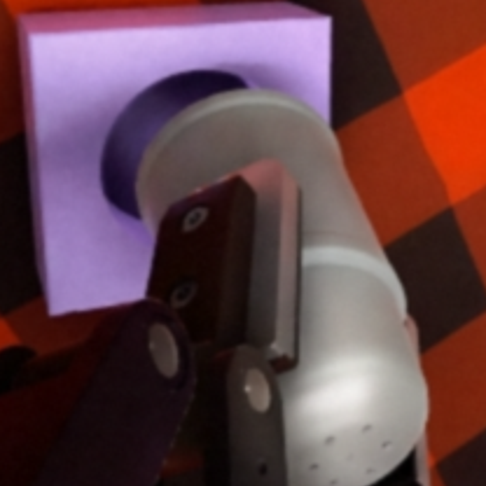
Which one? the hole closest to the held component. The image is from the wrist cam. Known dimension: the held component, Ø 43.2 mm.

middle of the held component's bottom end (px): (240, 176)
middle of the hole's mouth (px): (199, 164)
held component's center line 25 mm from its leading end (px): (268, 250)
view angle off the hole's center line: 23 deg
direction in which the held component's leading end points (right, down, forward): [-0.29, -0.49, 0.82]
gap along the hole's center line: 16.5 mm
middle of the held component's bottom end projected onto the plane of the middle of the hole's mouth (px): (217, 154)
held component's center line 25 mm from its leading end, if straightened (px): (281, 217)

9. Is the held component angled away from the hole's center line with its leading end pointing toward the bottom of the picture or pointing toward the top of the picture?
up

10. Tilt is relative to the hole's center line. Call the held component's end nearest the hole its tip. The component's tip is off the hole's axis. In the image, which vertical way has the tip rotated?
Up

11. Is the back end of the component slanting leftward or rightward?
It slants leftward.

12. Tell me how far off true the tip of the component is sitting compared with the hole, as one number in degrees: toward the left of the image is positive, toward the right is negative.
-5°

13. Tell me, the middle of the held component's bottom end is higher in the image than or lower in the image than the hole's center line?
higher
